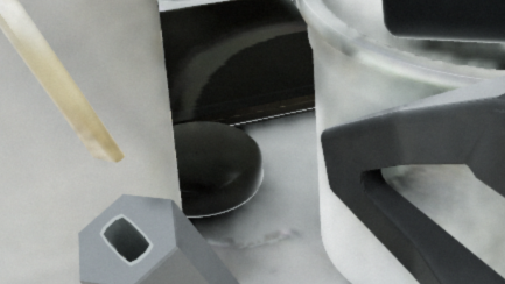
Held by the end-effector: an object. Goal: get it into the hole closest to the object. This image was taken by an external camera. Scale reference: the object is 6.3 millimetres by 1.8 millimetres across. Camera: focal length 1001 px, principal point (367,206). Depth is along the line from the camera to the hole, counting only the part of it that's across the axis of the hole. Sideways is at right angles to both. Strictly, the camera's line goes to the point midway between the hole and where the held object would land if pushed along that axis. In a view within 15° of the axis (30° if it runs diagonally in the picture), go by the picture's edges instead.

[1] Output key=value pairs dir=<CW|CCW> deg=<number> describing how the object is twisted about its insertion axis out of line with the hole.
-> dir=CCW deg=16.5

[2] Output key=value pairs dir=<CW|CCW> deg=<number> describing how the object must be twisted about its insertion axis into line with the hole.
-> dir=CW deg=16.5

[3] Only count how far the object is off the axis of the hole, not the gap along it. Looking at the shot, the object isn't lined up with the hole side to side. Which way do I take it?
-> Left

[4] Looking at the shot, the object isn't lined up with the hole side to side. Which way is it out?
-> Right

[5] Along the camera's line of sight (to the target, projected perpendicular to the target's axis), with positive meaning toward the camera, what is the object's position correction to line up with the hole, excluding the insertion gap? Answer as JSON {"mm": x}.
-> {"mm": 1.9}

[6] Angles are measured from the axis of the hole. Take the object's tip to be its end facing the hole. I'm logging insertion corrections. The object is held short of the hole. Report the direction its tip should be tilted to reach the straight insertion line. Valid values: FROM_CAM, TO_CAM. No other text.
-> FROM_CAM

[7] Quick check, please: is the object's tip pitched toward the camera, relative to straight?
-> Yes

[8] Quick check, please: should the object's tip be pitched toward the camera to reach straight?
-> No
